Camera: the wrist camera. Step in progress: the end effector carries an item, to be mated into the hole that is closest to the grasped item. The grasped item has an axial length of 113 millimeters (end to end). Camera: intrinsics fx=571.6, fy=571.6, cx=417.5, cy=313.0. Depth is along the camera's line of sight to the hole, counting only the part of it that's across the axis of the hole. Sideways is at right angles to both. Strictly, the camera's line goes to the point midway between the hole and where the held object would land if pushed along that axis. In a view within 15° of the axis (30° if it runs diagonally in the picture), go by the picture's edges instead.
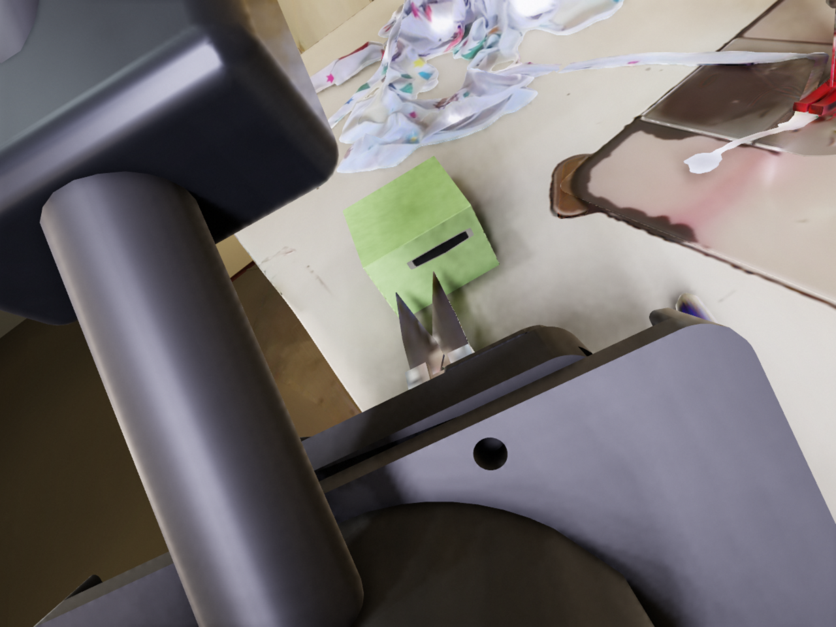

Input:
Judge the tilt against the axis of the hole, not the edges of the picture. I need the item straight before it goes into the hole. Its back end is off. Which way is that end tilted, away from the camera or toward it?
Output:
Away from the camera.
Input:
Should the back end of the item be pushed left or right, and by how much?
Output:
Right, 5°
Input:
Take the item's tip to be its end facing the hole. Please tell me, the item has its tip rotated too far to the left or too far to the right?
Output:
Too far to the right.
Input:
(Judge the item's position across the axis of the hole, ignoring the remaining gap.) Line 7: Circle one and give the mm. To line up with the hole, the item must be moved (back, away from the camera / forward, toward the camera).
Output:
Forward, toward the camera, 1 mm
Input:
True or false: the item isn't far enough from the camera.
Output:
False
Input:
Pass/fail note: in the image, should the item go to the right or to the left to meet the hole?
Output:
To the right
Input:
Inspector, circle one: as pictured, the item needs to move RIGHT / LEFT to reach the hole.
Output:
Right
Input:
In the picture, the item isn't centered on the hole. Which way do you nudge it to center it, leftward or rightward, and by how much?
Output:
Rightward, 15 mm
